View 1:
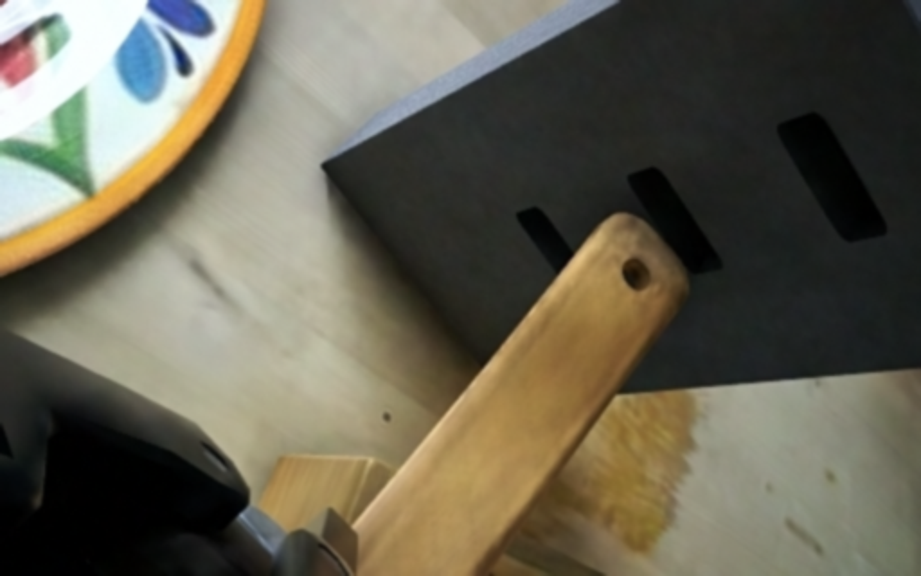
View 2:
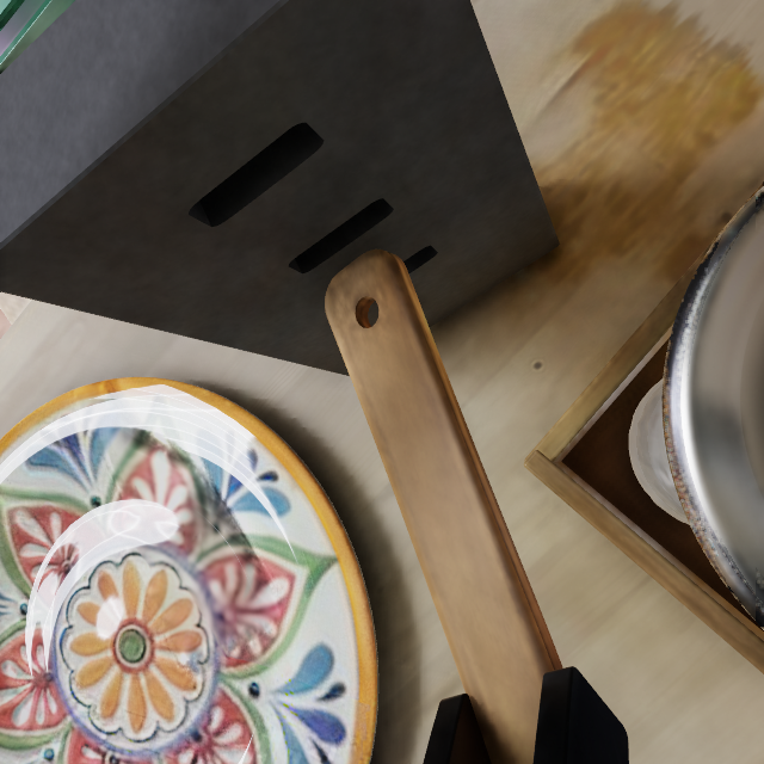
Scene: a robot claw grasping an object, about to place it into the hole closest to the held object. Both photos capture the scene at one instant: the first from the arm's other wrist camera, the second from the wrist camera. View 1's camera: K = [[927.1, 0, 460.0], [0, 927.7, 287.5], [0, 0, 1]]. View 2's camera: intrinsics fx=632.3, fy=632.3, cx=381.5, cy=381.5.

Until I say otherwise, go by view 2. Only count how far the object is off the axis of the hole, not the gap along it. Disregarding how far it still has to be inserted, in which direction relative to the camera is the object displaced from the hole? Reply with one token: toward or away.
away

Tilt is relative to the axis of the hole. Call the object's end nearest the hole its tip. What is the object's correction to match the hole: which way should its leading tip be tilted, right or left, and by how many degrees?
Left, 6 degrees

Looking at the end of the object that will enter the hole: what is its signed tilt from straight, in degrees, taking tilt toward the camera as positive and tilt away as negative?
-3°

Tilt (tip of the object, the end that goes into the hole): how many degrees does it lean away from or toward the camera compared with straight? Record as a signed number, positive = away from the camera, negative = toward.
3°

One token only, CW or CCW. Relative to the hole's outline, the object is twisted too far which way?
CCW
